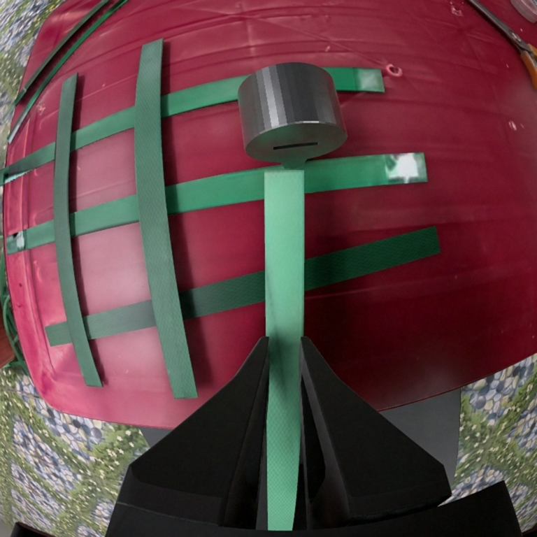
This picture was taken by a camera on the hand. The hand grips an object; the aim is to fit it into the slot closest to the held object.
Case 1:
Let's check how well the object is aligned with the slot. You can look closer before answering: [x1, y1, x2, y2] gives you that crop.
[200, 130, 390, 320]
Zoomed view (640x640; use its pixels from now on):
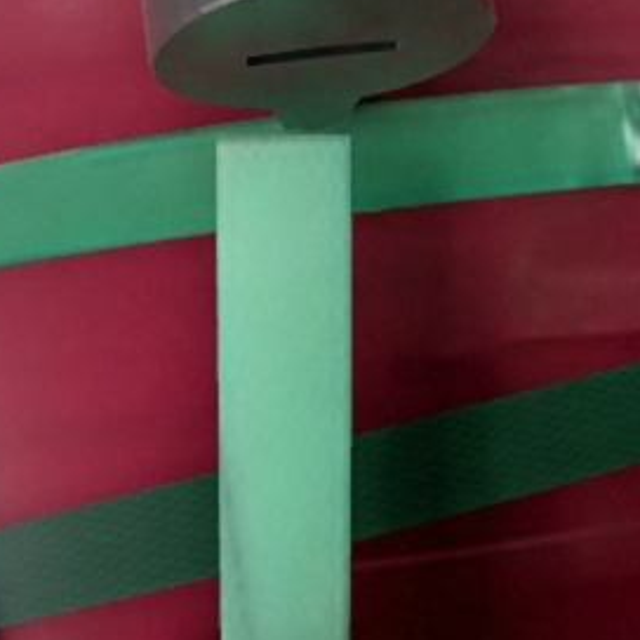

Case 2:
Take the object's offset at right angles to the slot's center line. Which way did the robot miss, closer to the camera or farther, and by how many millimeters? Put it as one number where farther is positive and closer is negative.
+2.9 mm

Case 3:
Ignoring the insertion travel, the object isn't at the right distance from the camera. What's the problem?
It's too far from the camera.

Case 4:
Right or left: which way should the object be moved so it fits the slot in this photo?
right

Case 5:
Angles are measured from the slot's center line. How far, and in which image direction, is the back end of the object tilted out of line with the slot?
7° to the left

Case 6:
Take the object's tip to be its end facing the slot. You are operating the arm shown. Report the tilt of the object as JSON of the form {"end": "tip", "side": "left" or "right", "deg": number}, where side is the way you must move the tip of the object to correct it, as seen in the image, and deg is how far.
{"end": "tip", "side": "left", "deg": 7}
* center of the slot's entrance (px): (324, 51)
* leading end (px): (283, 135)
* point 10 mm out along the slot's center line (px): (338, 129)
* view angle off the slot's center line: 69°
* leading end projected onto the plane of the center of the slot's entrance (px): (272, 68)
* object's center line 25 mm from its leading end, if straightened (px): (313, 339)
